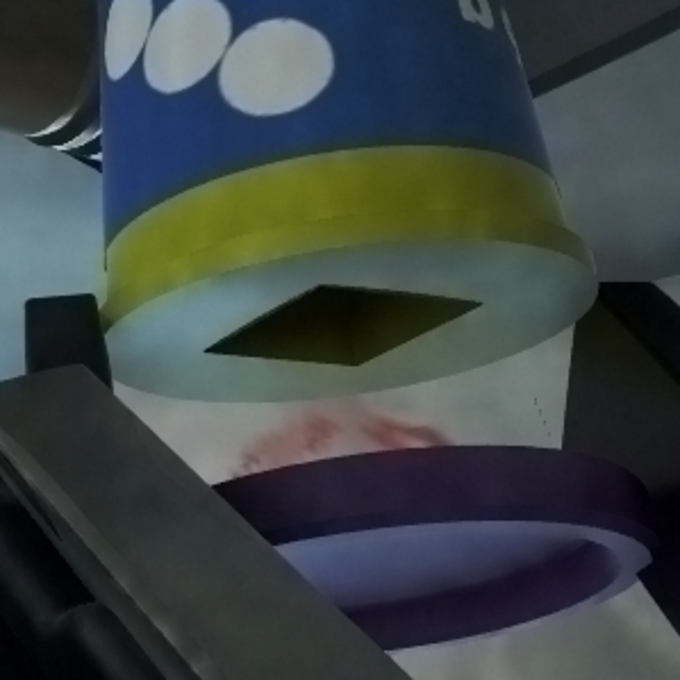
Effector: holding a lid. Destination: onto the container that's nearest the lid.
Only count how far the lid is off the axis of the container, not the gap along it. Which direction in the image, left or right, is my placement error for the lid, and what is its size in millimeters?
Left, 1.1 mm
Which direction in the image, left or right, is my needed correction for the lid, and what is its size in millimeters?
Right, 1.1 mm
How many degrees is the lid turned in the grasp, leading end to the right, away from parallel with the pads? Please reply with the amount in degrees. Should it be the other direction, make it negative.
-2.2
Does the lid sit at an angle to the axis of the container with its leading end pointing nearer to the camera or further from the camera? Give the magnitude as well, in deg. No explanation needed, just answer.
Further, 5.0°
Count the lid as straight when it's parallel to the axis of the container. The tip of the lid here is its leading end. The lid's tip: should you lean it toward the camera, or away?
toward
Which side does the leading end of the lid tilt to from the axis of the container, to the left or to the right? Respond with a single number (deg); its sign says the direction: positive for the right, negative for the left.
-1.2
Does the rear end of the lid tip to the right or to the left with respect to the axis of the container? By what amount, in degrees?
Right, 1.2°
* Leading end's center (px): (358, 538)
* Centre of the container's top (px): (340, 332)
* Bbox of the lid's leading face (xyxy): [86, 443, 647, 610]
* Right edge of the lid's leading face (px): (647, 500)
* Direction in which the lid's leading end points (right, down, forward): [-0.07, -0.91, 0.41]
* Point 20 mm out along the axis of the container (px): (370, 534)
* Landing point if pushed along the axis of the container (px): (329, 335)
